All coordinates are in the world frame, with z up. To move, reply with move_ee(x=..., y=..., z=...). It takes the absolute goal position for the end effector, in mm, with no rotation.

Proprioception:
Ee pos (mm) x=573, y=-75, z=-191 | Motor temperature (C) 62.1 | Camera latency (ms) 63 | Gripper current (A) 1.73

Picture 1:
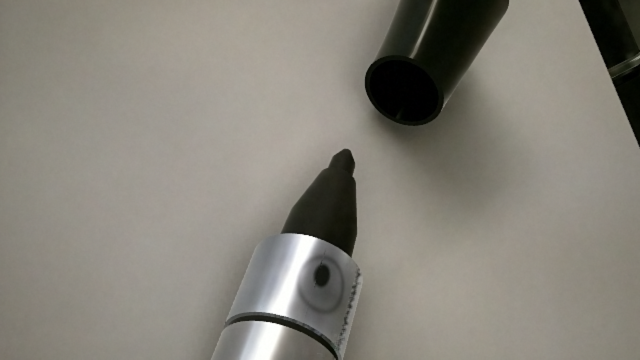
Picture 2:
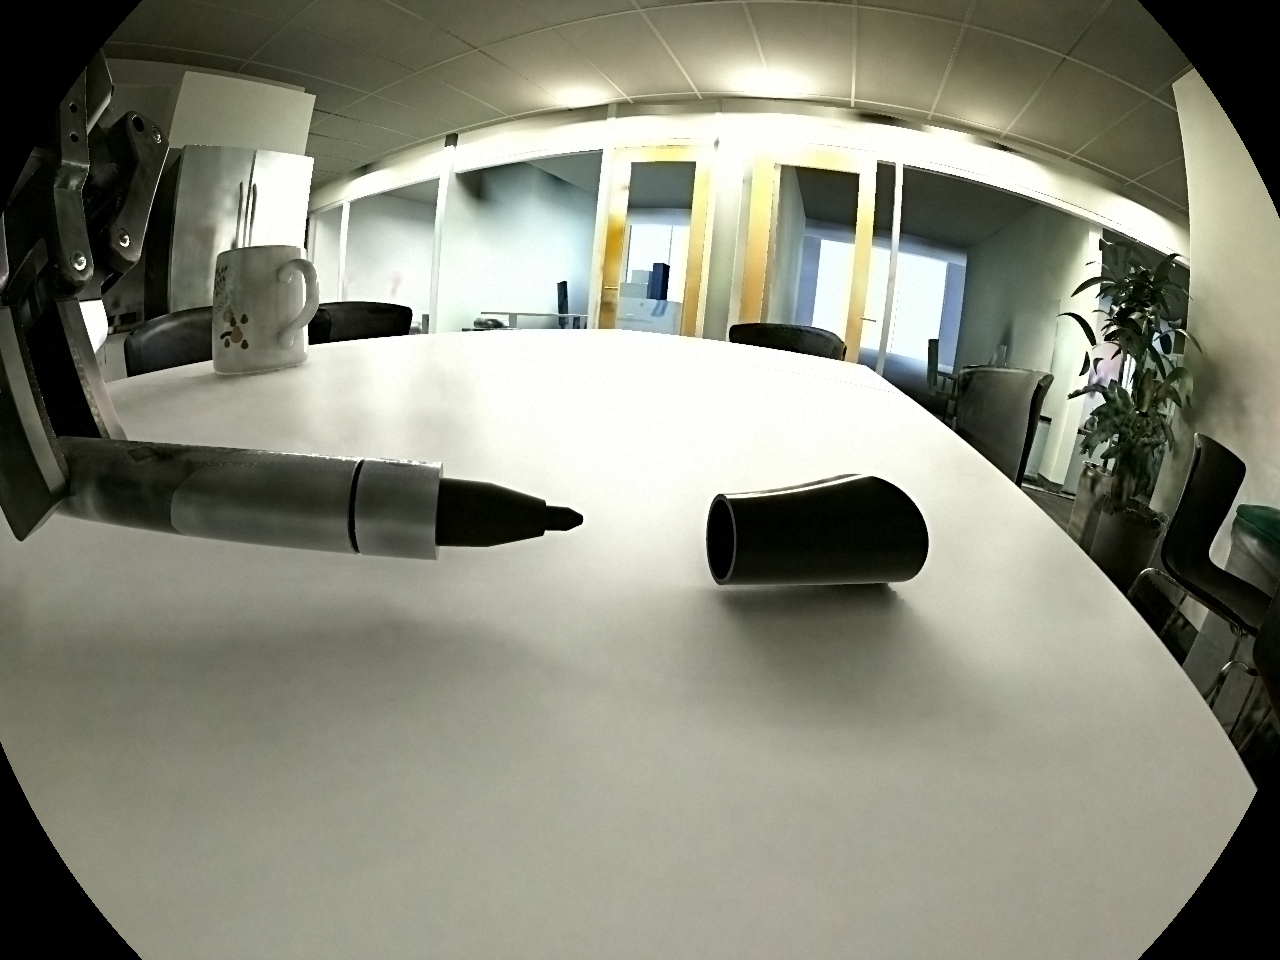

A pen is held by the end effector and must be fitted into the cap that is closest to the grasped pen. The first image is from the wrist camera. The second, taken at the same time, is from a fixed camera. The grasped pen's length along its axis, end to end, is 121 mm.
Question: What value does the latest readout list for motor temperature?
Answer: 62.1 C
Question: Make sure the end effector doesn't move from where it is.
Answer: move_ee(x=573, y=-75, z=-191)
